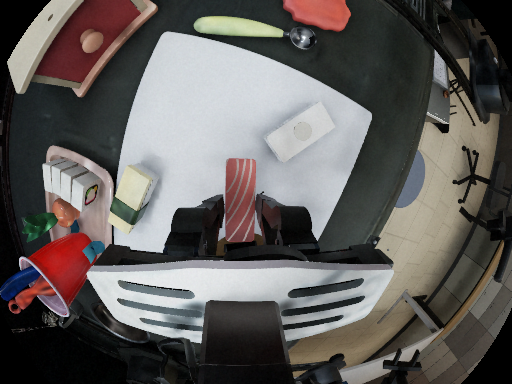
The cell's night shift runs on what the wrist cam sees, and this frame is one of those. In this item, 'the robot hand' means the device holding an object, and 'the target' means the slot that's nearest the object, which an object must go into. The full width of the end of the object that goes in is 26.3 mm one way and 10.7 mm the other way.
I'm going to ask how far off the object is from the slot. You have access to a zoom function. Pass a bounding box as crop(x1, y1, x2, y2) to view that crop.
crop(170, 150, 310, 290)
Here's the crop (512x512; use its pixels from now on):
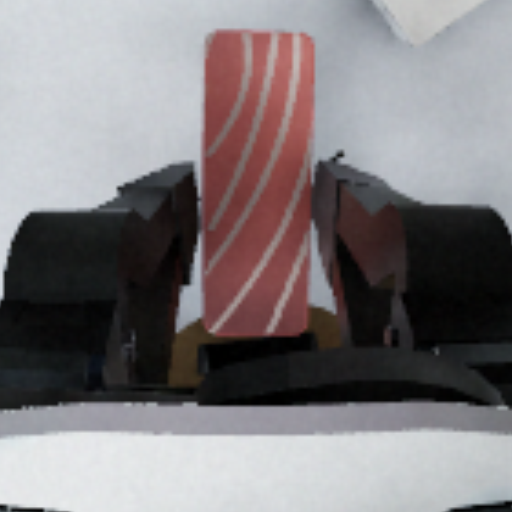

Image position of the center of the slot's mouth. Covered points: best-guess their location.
(257, 352)

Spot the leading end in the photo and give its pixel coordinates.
(255, 328)

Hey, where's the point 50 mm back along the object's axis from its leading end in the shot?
(257, 134)

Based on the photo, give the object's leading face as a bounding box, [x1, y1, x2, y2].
[206, 321, 304, 335]

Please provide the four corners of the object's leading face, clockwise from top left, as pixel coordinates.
(207, 321), (301, 321), (304, 335), (206, 335)

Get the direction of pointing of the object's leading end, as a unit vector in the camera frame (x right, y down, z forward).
[-0.03, 0.99, 0.10]

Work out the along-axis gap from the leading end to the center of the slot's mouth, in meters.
0.0079 m

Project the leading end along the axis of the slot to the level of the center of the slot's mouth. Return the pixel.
(259, 353)

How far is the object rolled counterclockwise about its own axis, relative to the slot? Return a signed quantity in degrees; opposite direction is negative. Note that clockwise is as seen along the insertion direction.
1.2

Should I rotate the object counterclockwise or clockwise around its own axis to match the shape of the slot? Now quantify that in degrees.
clockwise, 1.2°

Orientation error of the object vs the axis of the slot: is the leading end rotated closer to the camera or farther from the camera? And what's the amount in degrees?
closer, 11.7°

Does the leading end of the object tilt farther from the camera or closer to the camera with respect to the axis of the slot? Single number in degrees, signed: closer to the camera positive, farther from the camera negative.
11.7
